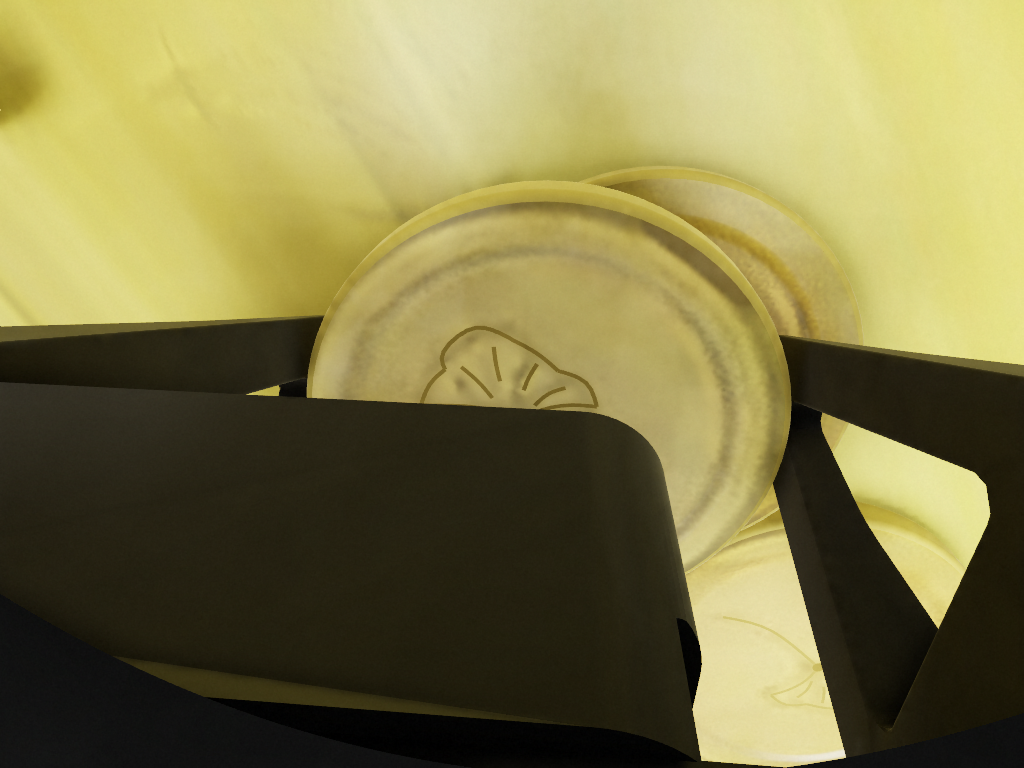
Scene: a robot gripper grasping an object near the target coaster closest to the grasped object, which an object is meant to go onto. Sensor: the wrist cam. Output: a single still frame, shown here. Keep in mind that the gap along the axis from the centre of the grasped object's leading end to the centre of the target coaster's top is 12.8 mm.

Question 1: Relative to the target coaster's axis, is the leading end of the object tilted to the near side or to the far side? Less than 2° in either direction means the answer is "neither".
Near side
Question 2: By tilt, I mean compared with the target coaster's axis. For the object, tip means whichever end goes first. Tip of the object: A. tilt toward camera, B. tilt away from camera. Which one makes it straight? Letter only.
B
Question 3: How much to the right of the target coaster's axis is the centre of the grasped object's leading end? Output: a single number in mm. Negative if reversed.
-19.6
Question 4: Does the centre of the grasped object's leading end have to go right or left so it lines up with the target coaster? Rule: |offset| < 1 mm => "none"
Right
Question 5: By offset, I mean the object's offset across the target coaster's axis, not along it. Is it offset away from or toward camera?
Toward
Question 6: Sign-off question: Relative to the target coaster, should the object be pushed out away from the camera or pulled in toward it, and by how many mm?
Out away from the camera, 3.0 mm
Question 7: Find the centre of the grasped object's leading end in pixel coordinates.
(543, 409)
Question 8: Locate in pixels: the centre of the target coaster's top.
(649, 385)
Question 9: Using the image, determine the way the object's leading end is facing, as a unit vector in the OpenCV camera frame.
[0.07, -0.47, 0.88]
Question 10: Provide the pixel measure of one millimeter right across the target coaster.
5.3
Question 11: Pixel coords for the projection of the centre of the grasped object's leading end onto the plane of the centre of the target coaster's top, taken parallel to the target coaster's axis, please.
(546, 381)
